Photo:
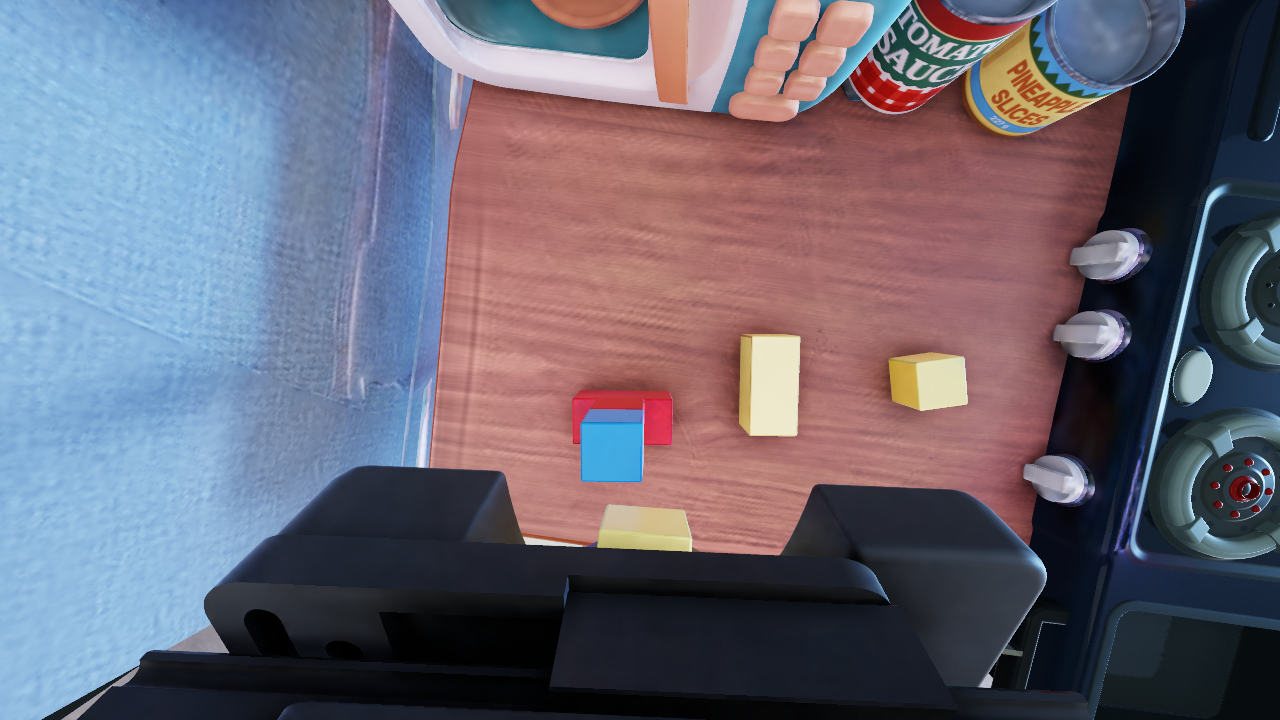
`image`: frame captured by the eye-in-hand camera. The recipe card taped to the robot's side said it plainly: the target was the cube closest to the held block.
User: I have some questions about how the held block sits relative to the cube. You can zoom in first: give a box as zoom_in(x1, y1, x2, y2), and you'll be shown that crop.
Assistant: zoom_in(450, 370, 740, 660)
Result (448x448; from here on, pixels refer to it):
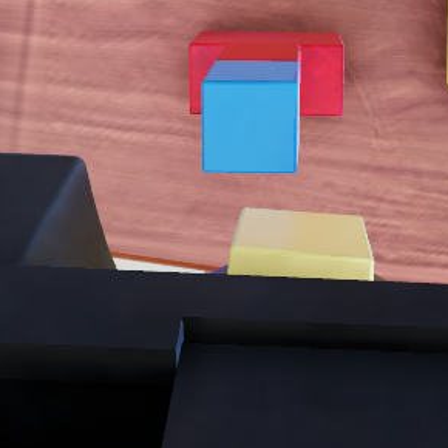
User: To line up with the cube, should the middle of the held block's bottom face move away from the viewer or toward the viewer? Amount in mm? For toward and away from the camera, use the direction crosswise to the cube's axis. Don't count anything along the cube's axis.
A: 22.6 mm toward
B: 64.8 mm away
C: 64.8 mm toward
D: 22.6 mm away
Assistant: A
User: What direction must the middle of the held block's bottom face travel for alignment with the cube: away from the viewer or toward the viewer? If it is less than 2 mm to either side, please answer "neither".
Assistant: toward
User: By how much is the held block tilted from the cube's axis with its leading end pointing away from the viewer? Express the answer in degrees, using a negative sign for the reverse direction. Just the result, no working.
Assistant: +9
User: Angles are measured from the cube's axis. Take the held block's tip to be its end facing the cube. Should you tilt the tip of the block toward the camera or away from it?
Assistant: toward
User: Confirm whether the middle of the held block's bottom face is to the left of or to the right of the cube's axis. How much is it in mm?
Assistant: right, 17.3 mm
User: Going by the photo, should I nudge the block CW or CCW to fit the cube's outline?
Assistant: Nudge it 3° CCW.
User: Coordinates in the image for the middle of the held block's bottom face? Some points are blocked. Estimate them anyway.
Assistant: [297, 269]
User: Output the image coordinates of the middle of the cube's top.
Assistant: [249, 128]
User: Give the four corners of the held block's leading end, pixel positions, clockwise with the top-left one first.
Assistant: [240, 206], [362, 215], [355, 333], [231, 323]
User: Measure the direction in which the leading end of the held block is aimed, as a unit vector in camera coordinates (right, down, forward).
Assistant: [0.01, 0.06, 1.00]
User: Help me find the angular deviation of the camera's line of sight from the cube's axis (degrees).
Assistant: 19 degrees
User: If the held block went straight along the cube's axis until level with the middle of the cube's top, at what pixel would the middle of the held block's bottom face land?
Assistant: [298, 206]
